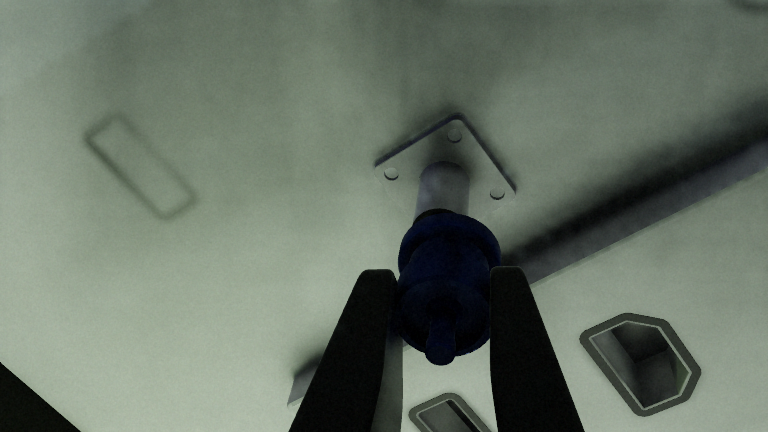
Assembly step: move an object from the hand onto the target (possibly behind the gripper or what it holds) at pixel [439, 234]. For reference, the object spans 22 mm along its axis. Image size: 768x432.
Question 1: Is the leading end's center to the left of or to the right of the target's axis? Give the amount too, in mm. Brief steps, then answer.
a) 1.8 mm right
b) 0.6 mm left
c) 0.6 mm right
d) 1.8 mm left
Leading end at (450, 254), target at (439, 234)
Gap along the axis ≈ 5.2 mm
Pushed straight on, it lands at (451, 234)
Its miss has a component of 12.1 px to the right
Scale that way ≈ 6.8 px/mm
Offset = 12.1 / 6.8 = 1.8 mm
Final answer: a
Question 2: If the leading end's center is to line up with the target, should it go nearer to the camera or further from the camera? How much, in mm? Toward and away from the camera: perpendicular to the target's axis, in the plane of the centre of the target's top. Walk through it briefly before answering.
Leading end at (450, 254), target at (439, 234)
Gap along the axis ≈ 5.2 mm
Pushed straight on, it lands at (451, 234)
Its miss has a component of 1.2 px nearer to the camera
Scale that way ≈ 5.69 px/mm
Offset = 1.2 / 5.69 = 0.2 mm
Final answer: 0.2 mm further
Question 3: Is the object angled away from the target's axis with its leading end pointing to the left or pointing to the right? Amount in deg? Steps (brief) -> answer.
Leading end at (450, 254)
20 mm back along its center line: (440, 346)
If it were straight, that would be at (443, 346)
The difference has a component of 2.6 px to the left
At about 8.24 px/mm, that's 2.6 / 8.24 = 0.3 mm
Its tail end leans asin(0.3 / 20) = 1° that way, so its leading end points to the right
Final answer: 1° right
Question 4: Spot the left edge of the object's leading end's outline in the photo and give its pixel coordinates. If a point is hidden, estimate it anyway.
(399, 249)
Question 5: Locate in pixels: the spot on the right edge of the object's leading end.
(501, 259)
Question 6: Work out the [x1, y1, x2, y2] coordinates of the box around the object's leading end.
[399, 211, 501, 295]
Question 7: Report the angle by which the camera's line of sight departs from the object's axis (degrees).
34
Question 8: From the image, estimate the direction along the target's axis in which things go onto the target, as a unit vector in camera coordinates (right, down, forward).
[0.11, -0.52, 0.85]
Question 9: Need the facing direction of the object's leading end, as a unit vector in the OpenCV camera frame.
[0.12, -0.52, 0.85]
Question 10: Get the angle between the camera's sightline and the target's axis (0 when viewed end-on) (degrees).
33
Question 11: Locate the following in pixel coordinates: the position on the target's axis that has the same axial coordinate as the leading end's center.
(437, 254)
